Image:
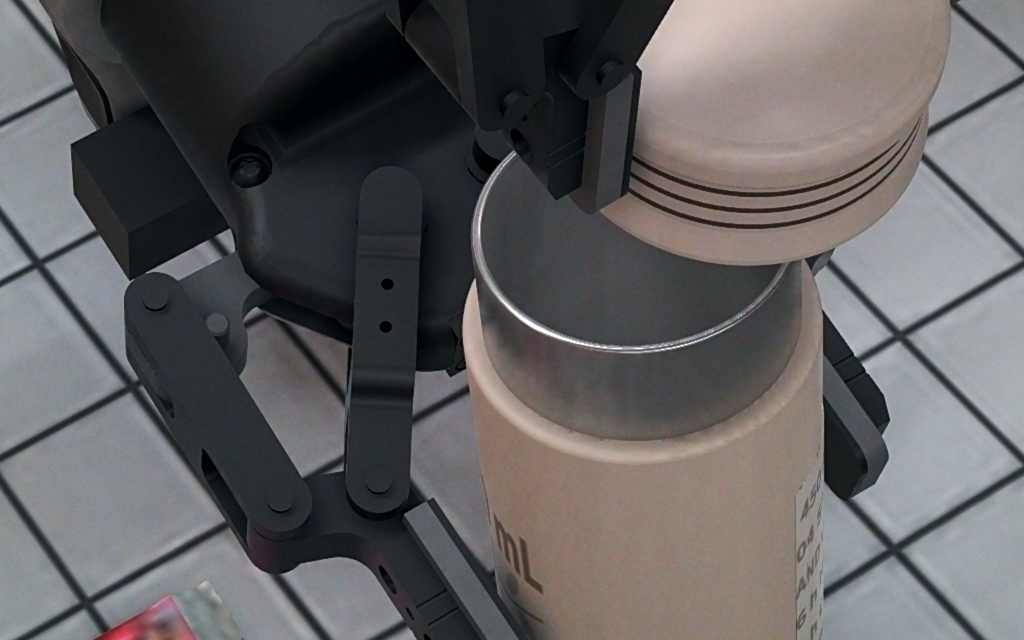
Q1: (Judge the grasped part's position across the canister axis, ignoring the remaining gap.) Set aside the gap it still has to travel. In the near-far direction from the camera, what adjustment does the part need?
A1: Move it nearer the camera.

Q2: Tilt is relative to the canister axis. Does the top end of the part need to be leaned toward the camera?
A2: No

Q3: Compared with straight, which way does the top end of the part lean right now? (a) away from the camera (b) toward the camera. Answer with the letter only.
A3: b

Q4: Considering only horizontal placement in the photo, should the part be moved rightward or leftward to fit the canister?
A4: It should be moved leftward.

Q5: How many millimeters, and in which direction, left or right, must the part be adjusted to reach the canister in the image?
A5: 18.1 mm, left

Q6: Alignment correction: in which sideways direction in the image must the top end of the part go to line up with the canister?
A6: Left

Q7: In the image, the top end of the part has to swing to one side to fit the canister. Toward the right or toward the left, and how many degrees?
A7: Toward the left, 6°
